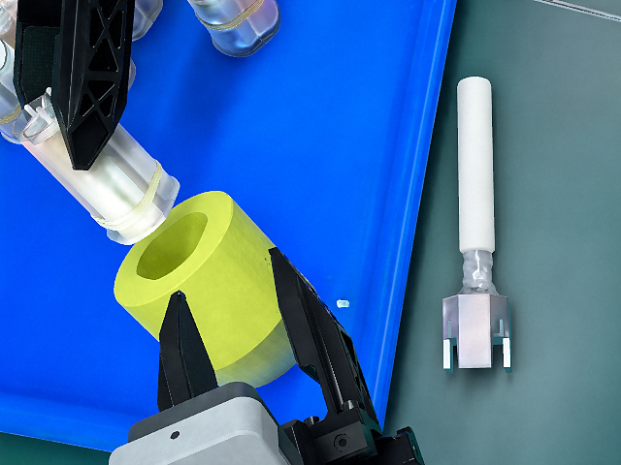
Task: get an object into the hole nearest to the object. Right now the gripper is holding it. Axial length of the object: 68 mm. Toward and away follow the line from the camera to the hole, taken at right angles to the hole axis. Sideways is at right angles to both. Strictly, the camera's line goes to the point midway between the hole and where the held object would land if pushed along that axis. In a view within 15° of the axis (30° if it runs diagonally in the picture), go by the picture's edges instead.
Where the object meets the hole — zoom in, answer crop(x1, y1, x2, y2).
crop(0, 50, 280, 330)
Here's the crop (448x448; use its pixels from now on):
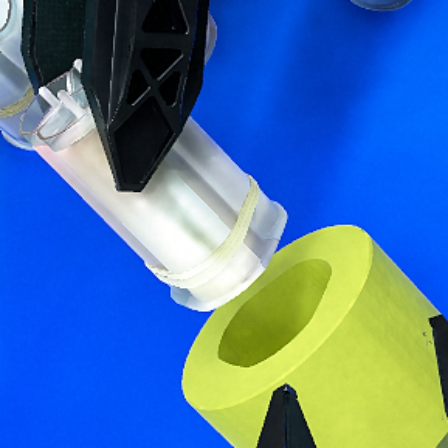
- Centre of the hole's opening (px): (274, 313)
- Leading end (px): (231, 258)
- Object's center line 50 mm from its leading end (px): (107, 130)
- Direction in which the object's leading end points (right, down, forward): [0.56, 0.64, 0.52]
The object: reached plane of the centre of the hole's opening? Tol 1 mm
No
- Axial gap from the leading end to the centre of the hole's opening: 17.7 mm
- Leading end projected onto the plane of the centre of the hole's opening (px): (273, 302)
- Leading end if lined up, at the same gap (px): (231, 269)
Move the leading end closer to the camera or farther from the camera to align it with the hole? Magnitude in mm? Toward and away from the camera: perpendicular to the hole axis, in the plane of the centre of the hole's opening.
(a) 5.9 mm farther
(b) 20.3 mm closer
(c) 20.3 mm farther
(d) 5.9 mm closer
d
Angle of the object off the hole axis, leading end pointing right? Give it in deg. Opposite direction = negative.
0
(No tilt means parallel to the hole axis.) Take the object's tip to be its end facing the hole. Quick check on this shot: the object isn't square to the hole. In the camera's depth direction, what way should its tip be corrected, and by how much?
Toward the camera, 4°
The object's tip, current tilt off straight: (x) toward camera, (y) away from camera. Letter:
y
